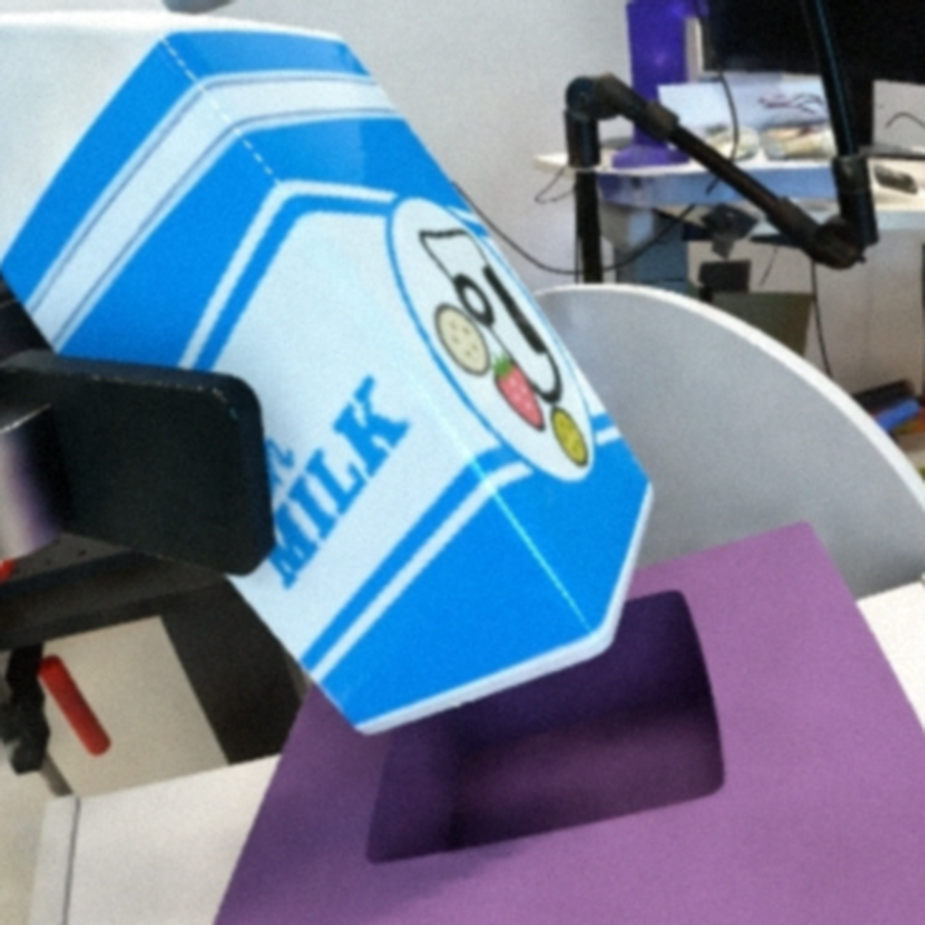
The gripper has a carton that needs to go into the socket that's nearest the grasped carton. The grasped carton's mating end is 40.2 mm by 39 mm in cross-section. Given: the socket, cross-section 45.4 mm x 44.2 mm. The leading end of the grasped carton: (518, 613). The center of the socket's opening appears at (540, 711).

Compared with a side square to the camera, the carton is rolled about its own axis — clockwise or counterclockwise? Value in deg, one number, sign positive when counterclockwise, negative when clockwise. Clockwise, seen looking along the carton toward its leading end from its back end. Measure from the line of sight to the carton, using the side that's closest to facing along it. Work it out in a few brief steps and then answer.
Across its leading end, its midline runs from (415, 656) to (641, 561)
Square to the camera, that would run from (403, 696) to (632, 530)
So it's rolled about 33° clockwise
Answer: -33
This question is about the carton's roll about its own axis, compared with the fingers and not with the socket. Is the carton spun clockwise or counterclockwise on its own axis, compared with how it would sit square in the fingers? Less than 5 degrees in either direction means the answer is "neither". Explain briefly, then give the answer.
Across its leading end, its midline runs from (415, 656) to (641, 561)
Square in the fingers, that would run from (415, 655) to (641, 562)
So it's rolled about 0°
Answer: neither
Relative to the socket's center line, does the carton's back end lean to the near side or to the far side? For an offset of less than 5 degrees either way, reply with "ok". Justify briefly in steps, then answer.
If it were straight, the carton would be seen about 61° from end-on
It's seen about 69° from end-on
Its back end leans 69 - 61 = 8° to the far side, so its leading end points to the near side
Answer: far side
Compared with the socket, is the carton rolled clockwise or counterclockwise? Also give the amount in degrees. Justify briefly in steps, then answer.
Across its leading end, its midline runs from (415, 656) to (641, 561)
Matched to the socket, that would run from (406, 673) to (643, 545)
So it's rolled about 13° clockwise
Answer: clockwise, 13 degrees
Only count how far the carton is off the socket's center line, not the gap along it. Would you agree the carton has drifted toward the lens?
No
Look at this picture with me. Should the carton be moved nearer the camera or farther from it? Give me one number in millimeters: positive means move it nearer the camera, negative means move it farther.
+7.5 mm
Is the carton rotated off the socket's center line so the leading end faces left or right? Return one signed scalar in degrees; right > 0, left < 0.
+12
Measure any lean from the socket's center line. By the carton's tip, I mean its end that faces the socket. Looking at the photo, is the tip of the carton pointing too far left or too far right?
It's pointing too far right.
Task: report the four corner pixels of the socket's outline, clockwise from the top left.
(413, 658), (685, 582), (734, 789), (356, 867)
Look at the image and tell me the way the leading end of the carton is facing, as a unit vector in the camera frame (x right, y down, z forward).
[0.56, 0.76, 0.33]
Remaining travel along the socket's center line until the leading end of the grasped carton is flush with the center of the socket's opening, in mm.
11.0 mm
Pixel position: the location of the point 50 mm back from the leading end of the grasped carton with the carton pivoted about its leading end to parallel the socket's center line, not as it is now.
(364, 256)
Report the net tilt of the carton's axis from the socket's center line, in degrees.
14 degrees
